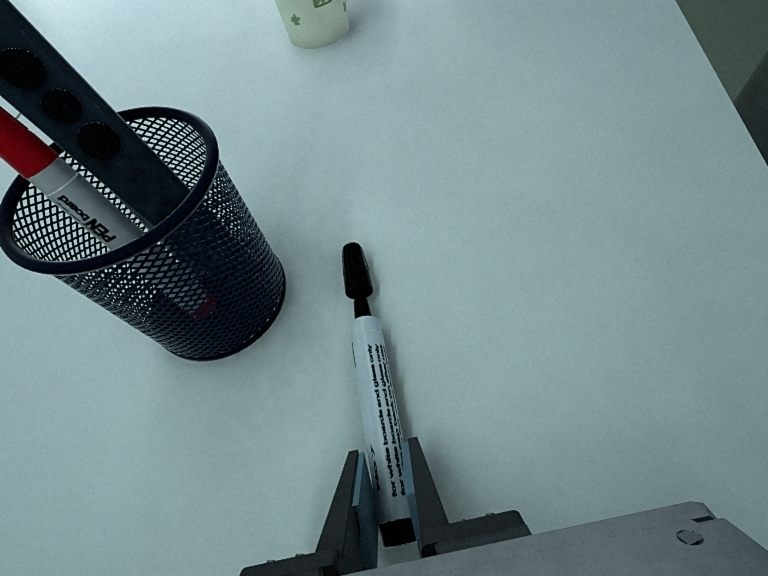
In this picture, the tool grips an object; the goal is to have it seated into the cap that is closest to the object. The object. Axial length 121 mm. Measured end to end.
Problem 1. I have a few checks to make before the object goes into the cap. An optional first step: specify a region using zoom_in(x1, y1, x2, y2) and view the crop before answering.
zoom_in(300, 250, 400, 350)
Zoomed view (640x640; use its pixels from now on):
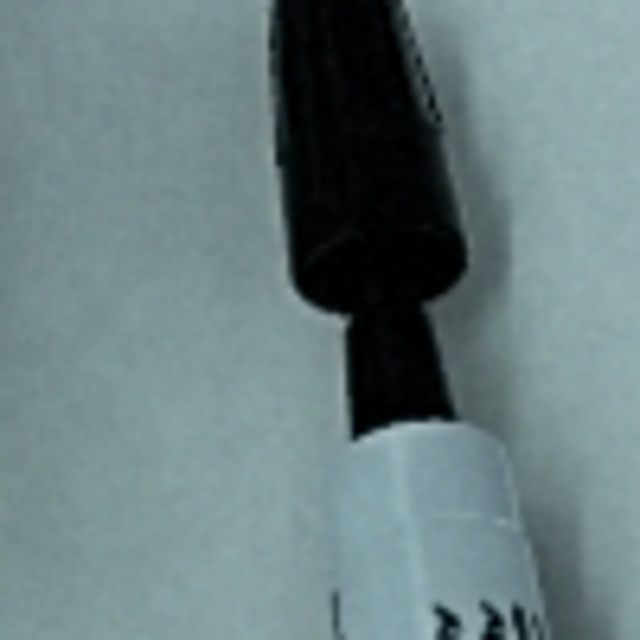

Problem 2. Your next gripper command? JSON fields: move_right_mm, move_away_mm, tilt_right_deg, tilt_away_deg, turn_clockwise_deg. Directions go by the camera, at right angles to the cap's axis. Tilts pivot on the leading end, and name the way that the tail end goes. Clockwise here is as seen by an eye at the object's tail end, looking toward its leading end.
{"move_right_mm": 0.3, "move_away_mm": 1.6, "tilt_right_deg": 0, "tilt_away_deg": 2, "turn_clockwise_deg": 0}
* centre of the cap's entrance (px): x=382, y=271
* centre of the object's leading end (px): x=378, y=271
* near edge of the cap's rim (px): x=375, y=230
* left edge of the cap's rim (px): x=305, y=285
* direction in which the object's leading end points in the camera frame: [-0.17, -0.82, 0.55]
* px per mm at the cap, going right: 11.5
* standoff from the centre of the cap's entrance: 0.9 mm
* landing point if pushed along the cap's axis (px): x=376, y=262
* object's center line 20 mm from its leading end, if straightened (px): x=414, y=473
